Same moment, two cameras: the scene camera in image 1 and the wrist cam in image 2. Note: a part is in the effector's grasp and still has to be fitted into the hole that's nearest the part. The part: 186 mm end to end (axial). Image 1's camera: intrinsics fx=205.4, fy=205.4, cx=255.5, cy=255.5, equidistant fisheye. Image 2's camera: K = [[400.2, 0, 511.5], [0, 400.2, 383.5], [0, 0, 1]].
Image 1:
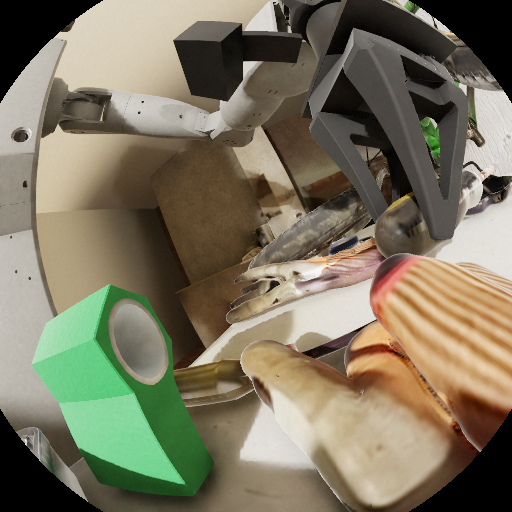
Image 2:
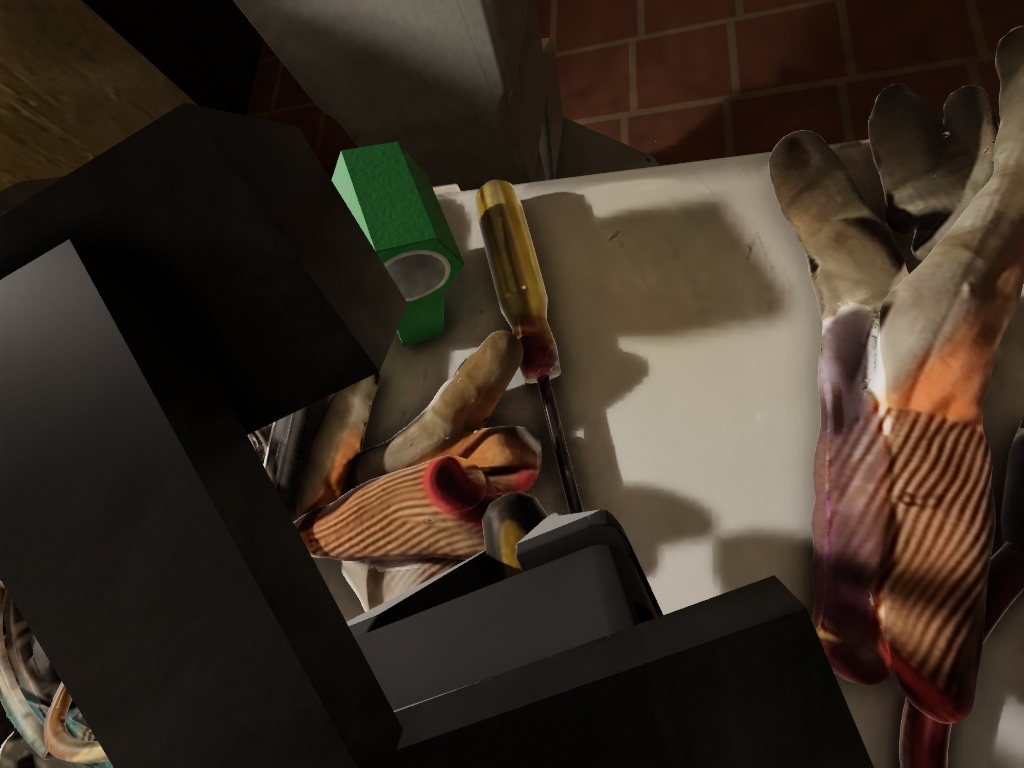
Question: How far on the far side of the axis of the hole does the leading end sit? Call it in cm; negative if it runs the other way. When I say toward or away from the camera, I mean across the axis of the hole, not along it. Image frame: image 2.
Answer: +0.55

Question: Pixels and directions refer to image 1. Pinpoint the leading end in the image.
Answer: (383, 245)

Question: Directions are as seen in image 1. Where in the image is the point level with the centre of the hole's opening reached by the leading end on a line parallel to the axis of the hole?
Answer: (152, 352)

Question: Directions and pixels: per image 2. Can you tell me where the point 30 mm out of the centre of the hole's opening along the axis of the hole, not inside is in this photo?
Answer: (434, 336)

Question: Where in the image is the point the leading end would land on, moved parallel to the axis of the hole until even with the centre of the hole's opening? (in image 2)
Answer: (423, 282)

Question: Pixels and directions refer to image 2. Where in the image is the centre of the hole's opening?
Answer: (412, 277)

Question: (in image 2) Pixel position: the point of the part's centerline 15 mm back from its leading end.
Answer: (518, 534)

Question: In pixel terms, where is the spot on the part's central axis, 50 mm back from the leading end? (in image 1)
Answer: (441, 207)

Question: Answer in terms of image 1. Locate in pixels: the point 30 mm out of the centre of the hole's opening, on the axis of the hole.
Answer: (210, 313)

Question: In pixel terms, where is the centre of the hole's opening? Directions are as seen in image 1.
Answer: (141, 340)

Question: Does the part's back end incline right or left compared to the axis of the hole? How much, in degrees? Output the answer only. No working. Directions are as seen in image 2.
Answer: Right, 1 deg

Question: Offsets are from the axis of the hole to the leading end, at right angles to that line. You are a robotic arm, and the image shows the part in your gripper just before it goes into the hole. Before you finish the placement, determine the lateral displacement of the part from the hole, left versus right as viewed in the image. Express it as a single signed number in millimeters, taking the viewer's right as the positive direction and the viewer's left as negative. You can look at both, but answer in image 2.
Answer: +3.6 mm

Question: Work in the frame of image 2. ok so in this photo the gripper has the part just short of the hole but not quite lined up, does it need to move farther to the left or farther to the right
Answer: farther to the left

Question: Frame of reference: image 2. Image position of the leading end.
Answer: (503, 495)

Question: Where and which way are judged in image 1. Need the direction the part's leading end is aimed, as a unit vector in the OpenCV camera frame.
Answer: [-0.91, 0.42, -0.06]

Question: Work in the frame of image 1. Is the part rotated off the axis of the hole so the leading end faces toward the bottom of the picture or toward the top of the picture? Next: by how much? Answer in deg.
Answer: 0 deg
